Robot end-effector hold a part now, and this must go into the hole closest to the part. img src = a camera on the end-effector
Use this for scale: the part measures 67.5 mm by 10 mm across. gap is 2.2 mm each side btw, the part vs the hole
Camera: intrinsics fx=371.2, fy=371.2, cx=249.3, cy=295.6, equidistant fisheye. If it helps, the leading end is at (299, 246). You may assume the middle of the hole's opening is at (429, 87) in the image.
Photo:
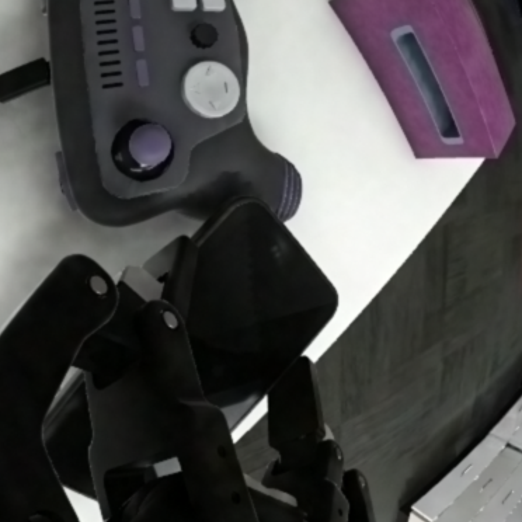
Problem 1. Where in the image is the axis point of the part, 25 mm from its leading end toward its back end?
(257, 294)
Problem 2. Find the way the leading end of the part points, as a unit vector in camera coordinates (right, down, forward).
[0.66, -0.75, 0.09]
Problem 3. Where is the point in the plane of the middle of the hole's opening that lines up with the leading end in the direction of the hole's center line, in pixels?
(443, 87)
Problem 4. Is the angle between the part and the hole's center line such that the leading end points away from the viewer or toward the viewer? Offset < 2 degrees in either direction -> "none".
toward
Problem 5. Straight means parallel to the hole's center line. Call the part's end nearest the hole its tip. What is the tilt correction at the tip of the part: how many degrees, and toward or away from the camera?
5° away from the camera
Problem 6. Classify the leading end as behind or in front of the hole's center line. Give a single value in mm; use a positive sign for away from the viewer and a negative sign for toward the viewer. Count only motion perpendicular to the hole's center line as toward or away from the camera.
-7.4
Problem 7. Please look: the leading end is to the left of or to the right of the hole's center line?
right
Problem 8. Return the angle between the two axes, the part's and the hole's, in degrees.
5
